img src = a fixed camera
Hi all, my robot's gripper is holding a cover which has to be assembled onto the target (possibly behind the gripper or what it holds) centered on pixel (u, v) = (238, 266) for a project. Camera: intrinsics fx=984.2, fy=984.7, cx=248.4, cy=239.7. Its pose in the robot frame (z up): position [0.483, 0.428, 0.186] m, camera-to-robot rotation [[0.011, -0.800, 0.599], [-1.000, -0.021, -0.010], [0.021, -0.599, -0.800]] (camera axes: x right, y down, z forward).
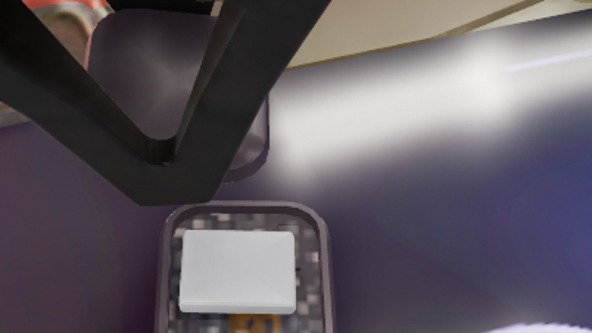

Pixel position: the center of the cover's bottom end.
(175, 96)
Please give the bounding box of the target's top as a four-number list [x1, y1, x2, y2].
[177, 226, 296, 307]
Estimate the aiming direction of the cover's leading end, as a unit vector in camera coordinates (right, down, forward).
[-0.13, 0.59, 0.80]
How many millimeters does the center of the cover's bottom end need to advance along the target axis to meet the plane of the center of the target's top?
33.6 mm
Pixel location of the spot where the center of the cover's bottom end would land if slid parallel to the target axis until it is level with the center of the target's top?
(181, 206)
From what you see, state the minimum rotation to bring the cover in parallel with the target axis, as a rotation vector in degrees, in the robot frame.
[-6, 0, 0]
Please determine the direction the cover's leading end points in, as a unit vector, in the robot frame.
[0.00, 0.11, -0.99]
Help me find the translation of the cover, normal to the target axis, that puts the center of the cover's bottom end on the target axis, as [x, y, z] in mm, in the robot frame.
[-15.7, -12.7, 0.0]
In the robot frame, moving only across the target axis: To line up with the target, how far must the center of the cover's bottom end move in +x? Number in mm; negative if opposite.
-15.7
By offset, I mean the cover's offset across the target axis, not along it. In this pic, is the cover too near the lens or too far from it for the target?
Too far
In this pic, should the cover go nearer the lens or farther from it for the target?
Nearer
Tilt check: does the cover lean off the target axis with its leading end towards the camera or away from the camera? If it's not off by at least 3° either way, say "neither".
neither
